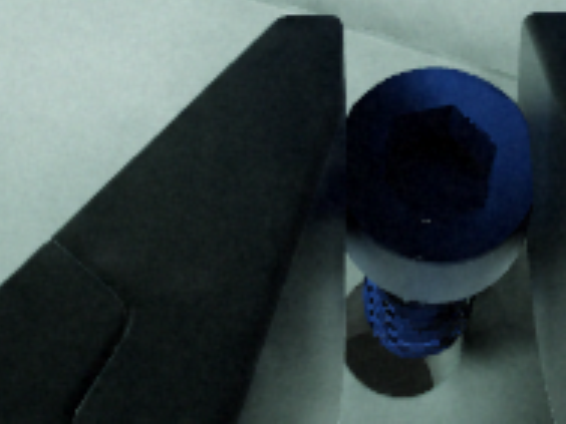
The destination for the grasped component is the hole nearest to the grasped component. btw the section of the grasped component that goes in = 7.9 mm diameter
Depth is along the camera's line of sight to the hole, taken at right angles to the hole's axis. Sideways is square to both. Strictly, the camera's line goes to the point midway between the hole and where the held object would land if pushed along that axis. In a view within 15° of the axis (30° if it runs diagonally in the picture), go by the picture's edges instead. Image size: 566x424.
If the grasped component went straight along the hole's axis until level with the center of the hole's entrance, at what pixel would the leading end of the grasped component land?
[412, 312]
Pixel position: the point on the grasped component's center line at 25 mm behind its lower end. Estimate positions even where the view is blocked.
[435, 177]
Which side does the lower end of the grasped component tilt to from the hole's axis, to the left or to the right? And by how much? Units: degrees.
Right, 4.0°
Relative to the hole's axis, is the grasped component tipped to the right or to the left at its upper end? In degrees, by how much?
Left, 4.0°
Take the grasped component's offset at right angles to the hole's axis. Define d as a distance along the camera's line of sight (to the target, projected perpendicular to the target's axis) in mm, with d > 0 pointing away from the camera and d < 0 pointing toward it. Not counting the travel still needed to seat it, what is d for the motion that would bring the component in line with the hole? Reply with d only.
-1.7
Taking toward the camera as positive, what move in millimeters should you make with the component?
1.7 mm
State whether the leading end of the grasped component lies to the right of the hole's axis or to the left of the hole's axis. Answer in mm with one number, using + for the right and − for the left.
+0.3
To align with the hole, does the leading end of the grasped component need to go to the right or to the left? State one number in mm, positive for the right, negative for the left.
-0.3
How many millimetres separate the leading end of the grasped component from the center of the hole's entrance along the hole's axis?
2.4 mm
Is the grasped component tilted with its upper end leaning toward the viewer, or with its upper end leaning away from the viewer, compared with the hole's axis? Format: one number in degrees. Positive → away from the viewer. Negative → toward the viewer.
-3.7
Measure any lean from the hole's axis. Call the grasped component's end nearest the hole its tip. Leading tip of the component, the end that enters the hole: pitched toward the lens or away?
Away
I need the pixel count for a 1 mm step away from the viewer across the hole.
13.6
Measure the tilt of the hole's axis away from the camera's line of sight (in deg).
19.2°
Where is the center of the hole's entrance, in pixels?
[400, 332]
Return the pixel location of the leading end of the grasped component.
[416, 302]
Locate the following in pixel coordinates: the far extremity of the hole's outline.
[422, 276]
